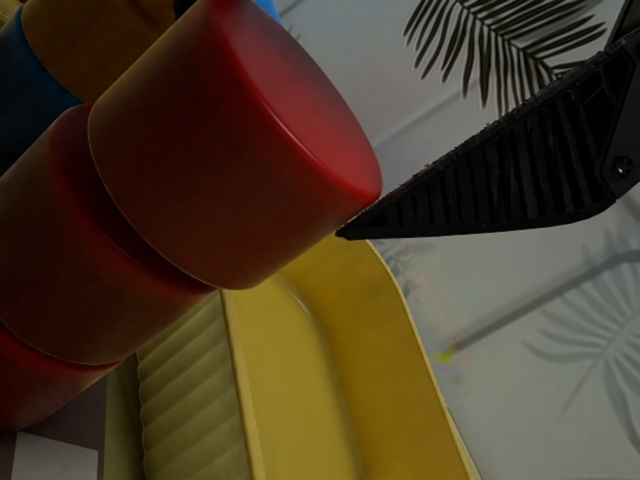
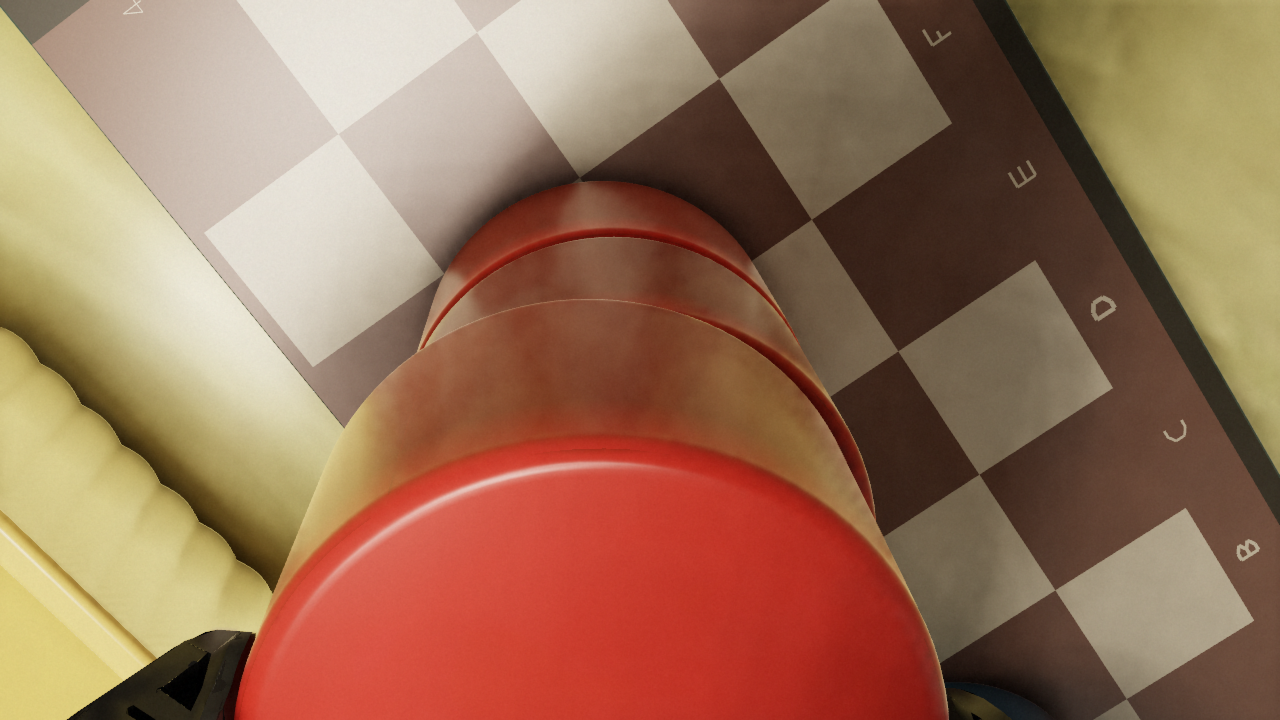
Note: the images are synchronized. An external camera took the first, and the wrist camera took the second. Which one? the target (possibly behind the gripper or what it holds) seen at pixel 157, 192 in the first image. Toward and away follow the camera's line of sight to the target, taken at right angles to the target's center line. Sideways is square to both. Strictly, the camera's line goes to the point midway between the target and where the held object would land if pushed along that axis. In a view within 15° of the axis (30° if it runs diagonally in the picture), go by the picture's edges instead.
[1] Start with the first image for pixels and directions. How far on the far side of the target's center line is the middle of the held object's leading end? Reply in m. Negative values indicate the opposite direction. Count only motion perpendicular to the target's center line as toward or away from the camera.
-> -0.0048

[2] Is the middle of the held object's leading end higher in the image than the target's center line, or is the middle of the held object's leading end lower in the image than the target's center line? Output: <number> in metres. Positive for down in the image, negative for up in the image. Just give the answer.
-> 0.0041

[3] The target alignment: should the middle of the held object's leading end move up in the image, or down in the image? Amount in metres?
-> up, 0.0041 m

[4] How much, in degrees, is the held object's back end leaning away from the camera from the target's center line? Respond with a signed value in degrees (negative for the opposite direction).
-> 1
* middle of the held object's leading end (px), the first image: (185, 192)
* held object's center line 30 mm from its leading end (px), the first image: (282, 110)
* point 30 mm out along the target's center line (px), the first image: (245, 114)
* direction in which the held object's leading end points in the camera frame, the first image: [-0.76, 0.55, 0.36]
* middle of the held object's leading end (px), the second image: (587, 554)
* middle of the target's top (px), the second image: (626, 558)
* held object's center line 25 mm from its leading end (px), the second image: (592, 693)
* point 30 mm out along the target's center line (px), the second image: (645, 711)
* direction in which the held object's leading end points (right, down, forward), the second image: [-0.05, -0.33, 0.94]
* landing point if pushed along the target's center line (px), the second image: (585, 520)
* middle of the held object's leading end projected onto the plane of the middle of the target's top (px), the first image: (161, 212)

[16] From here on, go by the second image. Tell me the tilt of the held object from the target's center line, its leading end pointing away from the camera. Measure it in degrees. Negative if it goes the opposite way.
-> -1
